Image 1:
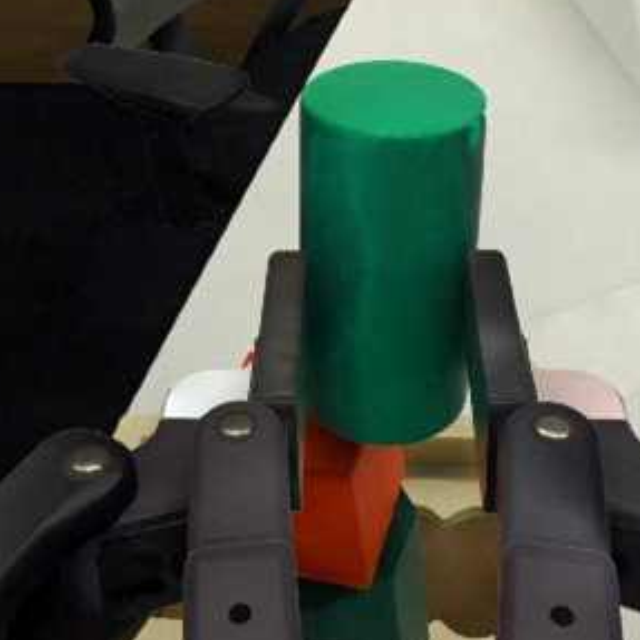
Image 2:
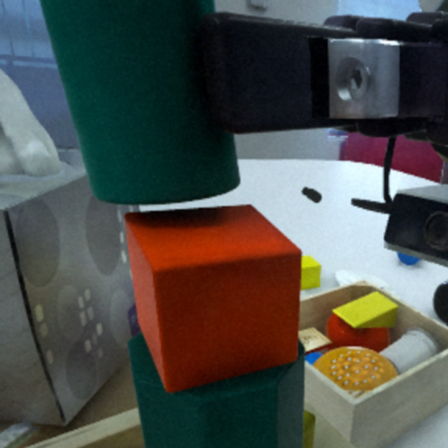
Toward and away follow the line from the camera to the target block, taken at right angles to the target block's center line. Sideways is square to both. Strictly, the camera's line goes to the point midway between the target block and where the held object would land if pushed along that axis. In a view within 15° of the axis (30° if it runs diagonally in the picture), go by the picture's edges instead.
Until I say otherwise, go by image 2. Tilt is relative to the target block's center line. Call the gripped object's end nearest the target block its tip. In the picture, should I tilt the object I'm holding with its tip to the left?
Yes
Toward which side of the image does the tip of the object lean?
Right
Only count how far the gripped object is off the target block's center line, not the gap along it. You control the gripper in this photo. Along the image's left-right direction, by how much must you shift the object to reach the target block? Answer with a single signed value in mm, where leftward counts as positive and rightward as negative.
-8 mm
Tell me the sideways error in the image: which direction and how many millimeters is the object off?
Left, 8 mm
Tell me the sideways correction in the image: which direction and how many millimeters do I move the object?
Right, 8 mm
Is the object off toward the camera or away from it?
away
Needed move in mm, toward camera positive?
15 mm
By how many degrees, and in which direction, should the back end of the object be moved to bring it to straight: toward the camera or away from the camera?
6°, toward the camera
